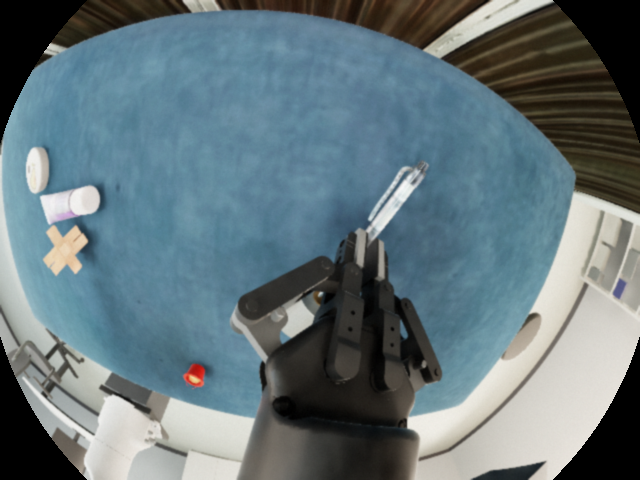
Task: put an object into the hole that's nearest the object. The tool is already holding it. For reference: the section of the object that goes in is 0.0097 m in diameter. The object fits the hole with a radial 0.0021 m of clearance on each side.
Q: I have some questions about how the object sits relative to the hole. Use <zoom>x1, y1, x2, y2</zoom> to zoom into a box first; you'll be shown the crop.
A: <zoom>270, 230, 370, 330</zoom>
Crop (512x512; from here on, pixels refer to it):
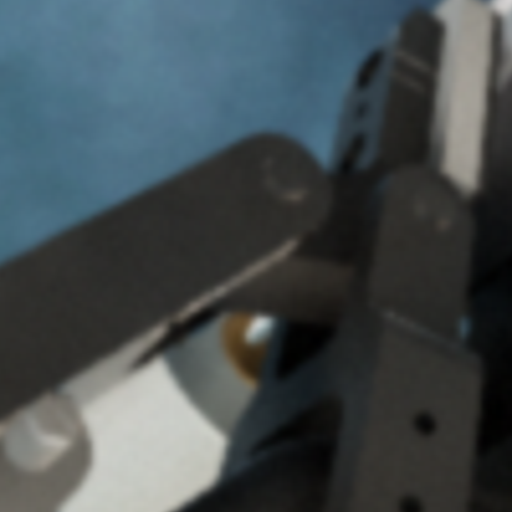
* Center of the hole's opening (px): (259, 352)
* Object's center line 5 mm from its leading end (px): (267, 321)
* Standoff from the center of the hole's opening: 1.4 mm
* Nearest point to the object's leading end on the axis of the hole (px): (264, 348)
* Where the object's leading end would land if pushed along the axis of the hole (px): (249, 341)
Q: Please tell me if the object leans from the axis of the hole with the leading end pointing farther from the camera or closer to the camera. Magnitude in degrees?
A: Unclear from this view: probably between 17.0° closer and 12.0° farther. A closer look or another angle would help.
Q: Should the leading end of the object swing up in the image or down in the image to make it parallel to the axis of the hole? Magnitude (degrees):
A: Hard to tell from this view: probably between 21.0° up and 7.0° down. A closer look or another angle would help.
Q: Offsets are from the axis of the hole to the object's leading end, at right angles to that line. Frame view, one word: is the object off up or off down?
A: up
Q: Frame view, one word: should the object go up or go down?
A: down
